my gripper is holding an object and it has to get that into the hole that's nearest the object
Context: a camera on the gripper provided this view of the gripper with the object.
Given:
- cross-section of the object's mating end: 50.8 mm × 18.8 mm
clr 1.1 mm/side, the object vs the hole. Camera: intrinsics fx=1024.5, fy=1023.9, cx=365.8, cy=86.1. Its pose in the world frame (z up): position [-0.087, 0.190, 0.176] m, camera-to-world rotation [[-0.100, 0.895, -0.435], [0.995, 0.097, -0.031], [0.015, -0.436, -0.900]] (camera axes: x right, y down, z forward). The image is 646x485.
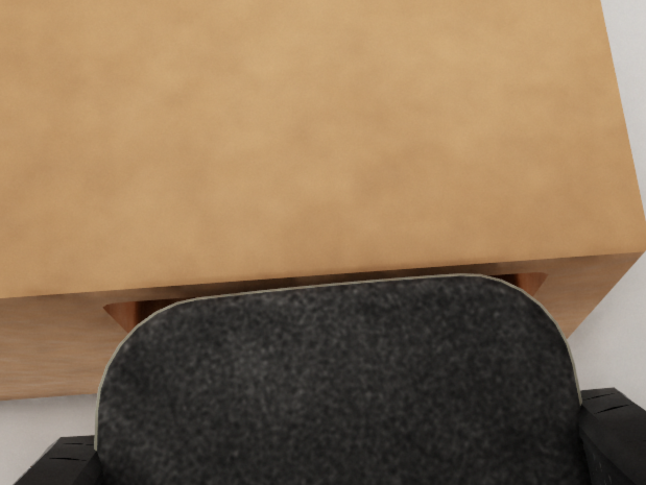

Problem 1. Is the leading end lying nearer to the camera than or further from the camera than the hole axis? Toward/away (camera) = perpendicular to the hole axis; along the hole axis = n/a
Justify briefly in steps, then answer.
Leading end at [330, 305], hole at [329, 308]
Gap along the axis ≈ 1.9 mm
Pushed straight in, it lands at [329, 290]
Its miss has a component of 18.6 px nearer to the camera
Scale that way ≈ 2.03 px/mm
Offset = 18.6 / 2.03 = 9.2 mm
So: Nearer

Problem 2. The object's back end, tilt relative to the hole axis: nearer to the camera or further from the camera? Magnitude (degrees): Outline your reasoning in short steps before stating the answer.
Leading end at [330, 305]
10 mm back along its center line: [337, 391]
If it were straight, that would be at [335, 393]
The difference has a component of 1.0 px nearer to the camera
At about 1.48 px/mm, that's 1.0 / 1.48 = 0.7 mm
Its back end leans asin(0.7 / 10) = 4° that way, so its leading end points further from the camera
So: Nearer, 4°

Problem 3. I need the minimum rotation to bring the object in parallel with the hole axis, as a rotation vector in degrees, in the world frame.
[-1, 4, -1]

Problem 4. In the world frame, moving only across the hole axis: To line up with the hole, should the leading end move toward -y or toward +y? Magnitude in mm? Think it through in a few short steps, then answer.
Move to the right ≈ -0.2 mm, along [-0.18, 0.98, 0.00]
Move further from the camera ≈ 9.1 mm, along [0.00, 0.00, -1.00]
y: -0.2 × 0.98 + 9.1 × 0.0 = -0.2 mm
So: -y, 0.2 mm

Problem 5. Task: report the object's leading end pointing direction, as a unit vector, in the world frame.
[-0.98, -0.20, -0.06]

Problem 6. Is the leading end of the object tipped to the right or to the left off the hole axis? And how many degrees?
Left, 1°

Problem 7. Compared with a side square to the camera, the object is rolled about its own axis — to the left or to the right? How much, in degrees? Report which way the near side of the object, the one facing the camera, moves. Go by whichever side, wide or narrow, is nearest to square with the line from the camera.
0°

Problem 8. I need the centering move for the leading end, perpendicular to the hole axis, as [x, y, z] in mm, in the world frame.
[0.0, -0.2, -9.1]
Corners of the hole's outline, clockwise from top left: [100, 303], [550, 271], [523, 313], [134, 342]
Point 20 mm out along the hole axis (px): [339, 476]
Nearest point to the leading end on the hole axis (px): [330, 323]
